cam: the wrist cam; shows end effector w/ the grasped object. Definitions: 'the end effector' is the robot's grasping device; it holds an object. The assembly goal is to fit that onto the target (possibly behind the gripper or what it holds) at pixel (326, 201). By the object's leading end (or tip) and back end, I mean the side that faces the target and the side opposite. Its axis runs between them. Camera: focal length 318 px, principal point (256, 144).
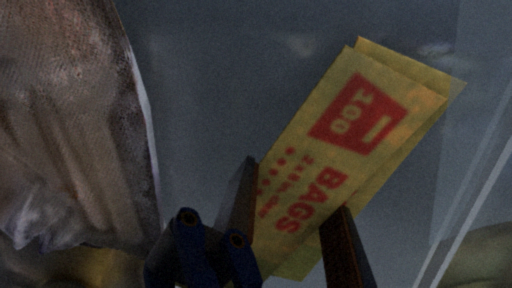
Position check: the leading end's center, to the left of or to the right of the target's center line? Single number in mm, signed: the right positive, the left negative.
-27.4
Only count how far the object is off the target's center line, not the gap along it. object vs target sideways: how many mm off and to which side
27.4 mm, left
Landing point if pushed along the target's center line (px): (280, 191)
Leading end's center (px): (279, 209)
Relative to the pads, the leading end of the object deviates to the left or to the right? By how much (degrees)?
Unclear from this view: probably between 24° left and 35° right. I'd look again from closer, or from another side.
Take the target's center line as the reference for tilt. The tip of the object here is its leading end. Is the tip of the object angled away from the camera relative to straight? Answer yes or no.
yes
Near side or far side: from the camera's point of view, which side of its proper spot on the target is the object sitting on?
Near side
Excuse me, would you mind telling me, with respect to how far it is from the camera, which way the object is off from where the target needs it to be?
Too near the camera
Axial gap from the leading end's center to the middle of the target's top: 14.4 mm
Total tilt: 8°
